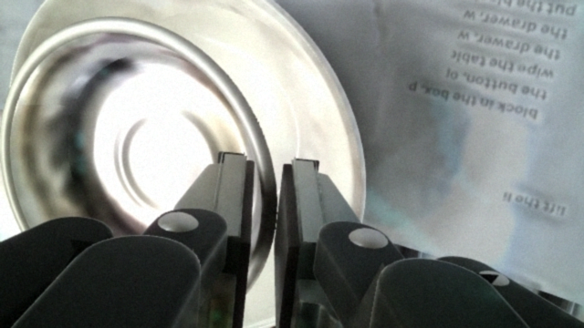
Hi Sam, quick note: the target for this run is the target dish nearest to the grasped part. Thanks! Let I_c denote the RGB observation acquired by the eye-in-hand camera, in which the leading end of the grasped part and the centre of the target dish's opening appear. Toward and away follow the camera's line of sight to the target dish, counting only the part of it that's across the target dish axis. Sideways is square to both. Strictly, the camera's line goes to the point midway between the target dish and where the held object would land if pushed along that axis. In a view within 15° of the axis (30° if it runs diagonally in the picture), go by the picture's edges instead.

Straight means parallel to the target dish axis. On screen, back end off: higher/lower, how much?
Higher, 4°
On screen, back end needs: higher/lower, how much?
Lower, 4°
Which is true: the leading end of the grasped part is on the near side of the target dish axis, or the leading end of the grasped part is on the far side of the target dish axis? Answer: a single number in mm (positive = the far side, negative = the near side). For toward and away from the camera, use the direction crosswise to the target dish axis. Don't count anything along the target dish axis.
-12.1
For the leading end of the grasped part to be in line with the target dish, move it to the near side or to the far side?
far side
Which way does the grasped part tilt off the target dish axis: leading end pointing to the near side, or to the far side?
far side
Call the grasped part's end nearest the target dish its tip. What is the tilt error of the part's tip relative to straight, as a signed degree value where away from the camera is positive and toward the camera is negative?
+4°
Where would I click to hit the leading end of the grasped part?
(167, 163)
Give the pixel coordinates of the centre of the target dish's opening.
(167, 163)
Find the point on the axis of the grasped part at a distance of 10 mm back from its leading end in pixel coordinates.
(141, 176)
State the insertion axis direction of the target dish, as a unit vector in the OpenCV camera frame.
[0.40, -0.34, 0.85]
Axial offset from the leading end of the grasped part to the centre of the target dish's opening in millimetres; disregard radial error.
14.3 mm
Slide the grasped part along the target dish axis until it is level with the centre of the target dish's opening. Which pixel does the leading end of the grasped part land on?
(201, 143)
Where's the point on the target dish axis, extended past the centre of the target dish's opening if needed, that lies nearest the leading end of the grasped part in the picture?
(132, 184)
